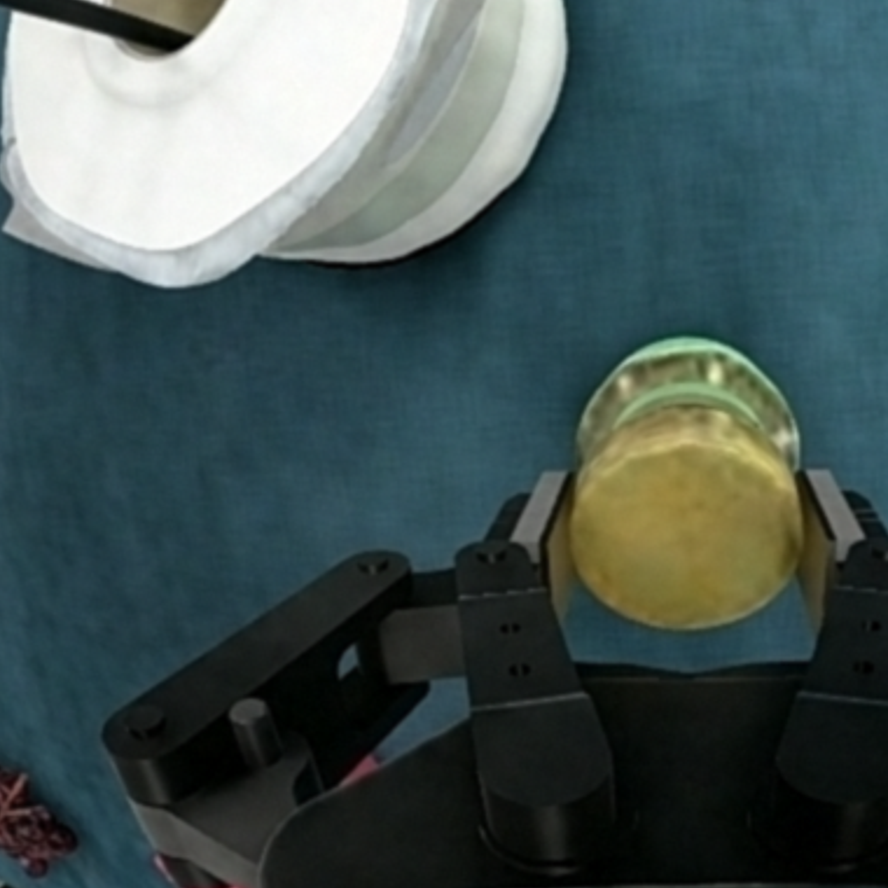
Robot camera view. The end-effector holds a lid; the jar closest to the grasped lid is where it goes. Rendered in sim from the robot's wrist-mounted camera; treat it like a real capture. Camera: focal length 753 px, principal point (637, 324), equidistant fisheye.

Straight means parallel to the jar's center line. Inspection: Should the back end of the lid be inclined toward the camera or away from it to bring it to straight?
The back end should be inclined 15° toward the camera.
